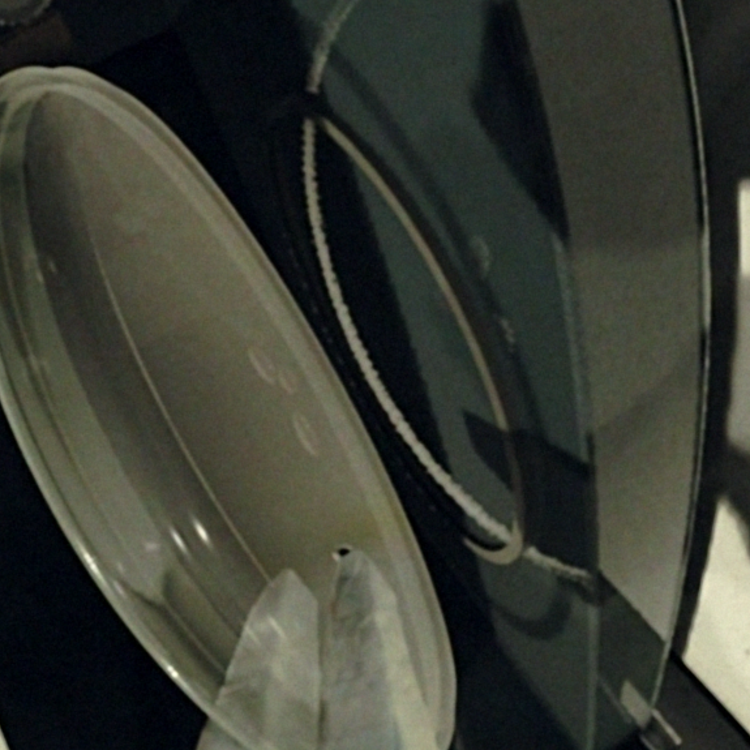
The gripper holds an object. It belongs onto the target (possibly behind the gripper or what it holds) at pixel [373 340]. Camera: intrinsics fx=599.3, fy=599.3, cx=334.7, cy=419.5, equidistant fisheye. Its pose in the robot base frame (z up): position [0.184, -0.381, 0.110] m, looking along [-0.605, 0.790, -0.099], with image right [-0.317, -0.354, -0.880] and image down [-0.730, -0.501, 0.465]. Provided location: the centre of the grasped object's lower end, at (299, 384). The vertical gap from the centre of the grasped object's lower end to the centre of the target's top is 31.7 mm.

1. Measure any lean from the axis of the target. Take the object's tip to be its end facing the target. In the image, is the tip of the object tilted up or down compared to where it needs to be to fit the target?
up
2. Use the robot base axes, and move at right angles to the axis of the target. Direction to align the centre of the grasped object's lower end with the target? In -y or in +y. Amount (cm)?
+y, 0.08 cm
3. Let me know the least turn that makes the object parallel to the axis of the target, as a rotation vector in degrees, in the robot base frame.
[11, 9, 0]
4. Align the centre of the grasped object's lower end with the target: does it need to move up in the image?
Yes
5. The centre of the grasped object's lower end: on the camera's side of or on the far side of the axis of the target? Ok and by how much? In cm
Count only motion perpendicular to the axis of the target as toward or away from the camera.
Unclear from this view: somewhere between 0.70 cm to the camera's side and 0.30 cm to the far side. A closer look or another angle would help.
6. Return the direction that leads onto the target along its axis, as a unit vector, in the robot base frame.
[0.00, 0.00, -1.00]
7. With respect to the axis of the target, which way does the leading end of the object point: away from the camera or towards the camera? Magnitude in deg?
Towards, 14°
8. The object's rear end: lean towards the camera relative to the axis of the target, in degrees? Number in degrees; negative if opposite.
-14
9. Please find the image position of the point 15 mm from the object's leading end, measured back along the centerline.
(264, 404)
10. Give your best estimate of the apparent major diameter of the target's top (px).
516 px
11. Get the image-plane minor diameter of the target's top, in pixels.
130 px
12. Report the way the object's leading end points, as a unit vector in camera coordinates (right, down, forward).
[0.87, -0.47, -0.14]
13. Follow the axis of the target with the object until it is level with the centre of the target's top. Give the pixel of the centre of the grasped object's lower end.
(376, 345)
